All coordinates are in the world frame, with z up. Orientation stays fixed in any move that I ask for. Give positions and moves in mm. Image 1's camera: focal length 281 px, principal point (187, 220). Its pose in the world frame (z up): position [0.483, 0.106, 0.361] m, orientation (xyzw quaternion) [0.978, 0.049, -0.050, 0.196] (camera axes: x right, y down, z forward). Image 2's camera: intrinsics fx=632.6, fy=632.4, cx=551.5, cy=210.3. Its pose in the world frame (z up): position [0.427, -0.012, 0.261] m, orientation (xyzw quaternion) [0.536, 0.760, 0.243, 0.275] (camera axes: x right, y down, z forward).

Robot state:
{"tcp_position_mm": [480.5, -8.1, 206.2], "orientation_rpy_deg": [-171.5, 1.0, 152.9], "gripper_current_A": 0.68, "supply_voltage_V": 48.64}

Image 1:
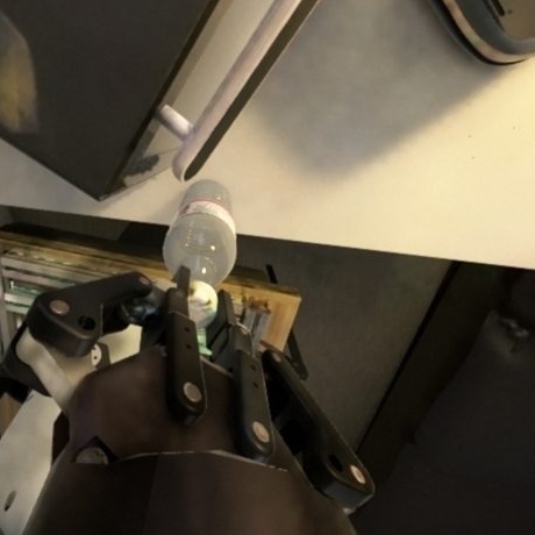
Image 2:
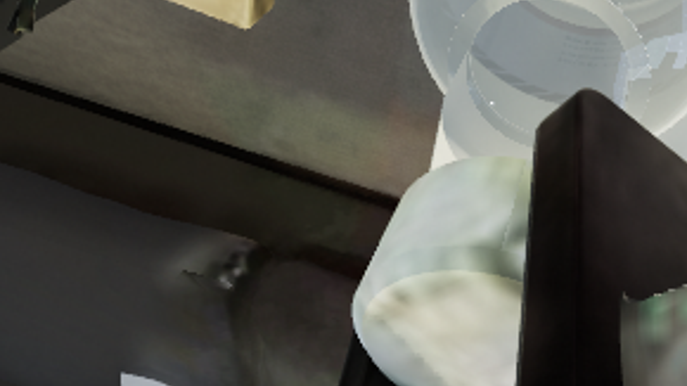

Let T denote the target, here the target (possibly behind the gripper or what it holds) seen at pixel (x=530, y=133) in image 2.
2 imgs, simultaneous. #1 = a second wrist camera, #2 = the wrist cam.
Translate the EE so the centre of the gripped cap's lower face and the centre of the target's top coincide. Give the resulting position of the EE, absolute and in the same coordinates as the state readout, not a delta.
[478.0, -10.3, 187.3]

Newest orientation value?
[-171.5, 1.0, 152.9]
